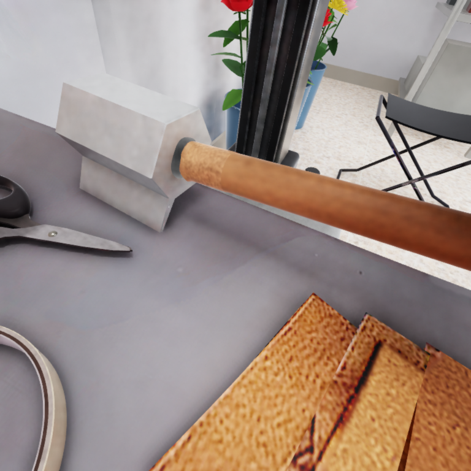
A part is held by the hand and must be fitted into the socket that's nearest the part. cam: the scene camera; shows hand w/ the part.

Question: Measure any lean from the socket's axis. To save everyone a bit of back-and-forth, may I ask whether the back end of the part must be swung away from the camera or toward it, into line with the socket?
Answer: Away
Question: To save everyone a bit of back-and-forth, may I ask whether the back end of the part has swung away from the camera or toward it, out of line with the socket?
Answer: Toward
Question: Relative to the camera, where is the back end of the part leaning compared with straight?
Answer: Toward the camera
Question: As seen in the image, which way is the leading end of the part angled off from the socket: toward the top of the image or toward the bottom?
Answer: bottom
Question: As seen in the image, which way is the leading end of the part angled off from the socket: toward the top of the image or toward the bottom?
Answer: bottom
